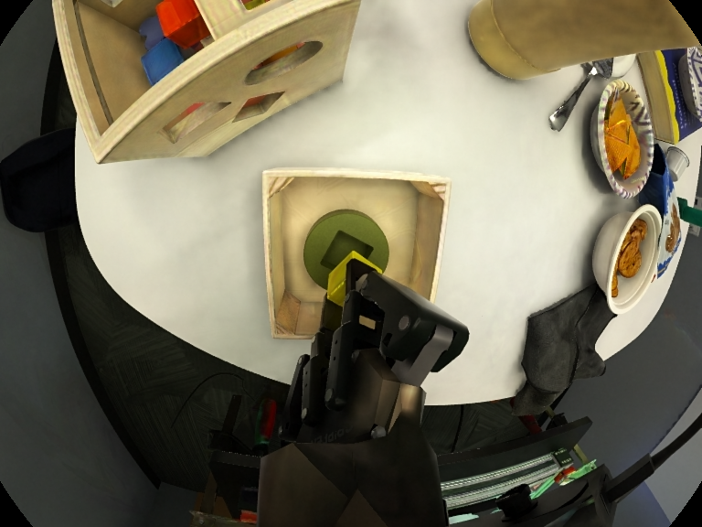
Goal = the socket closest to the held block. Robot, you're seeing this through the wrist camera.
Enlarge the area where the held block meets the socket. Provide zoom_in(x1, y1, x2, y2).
zoom_in(290, 200, 400, 310)
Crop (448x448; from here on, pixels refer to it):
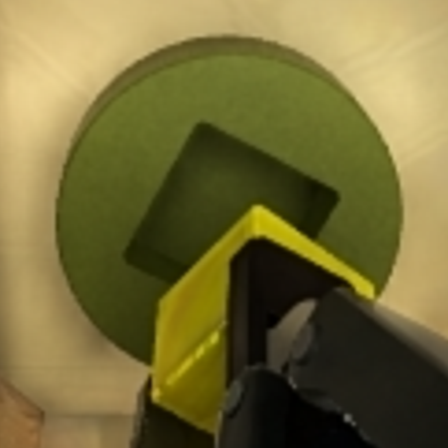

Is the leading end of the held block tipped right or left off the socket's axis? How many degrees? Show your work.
Leading end at [265, 294]
10 mm back along its center line: [266, 327]
If it were straight, that would be at [271, 315]
The difference has a component of 6.6 px left
At about 5.43 px/mm, that's 6.6 / 5.43 = 1.2 mm
Its rear end leans asin(1.2 / 10) = 7° that way, so its leading end points right
So: 7° right

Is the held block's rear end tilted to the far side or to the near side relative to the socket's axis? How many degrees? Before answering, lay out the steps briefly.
If it were straight, the held block would be seen about 23° from end-on
It's seen about 37° from end-on
Its rear end leans 37 - 23 = 14° to the far side, so its leading end points to the near side
So: 14° to the far side

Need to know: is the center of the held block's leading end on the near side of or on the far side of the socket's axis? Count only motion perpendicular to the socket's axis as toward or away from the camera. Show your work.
Leading end at [265, 294], socket at [231, 226]
Gap along the axis ≈ 23.3 mm
Pushed straight in, it lands at [255, 251]
Its miss has a component of 29.0 px to the far side
Scale that way ≈ 4.51 px/mm
Offset = 29.0 / 4.51 = 6.4 mm
So: Far side

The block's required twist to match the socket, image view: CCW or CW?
CCW

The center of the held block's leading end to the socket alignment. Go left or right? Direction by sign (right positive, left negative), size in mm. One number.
-3.8
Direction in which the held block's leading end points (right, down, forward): [-0.01, -0.58, 0.82]
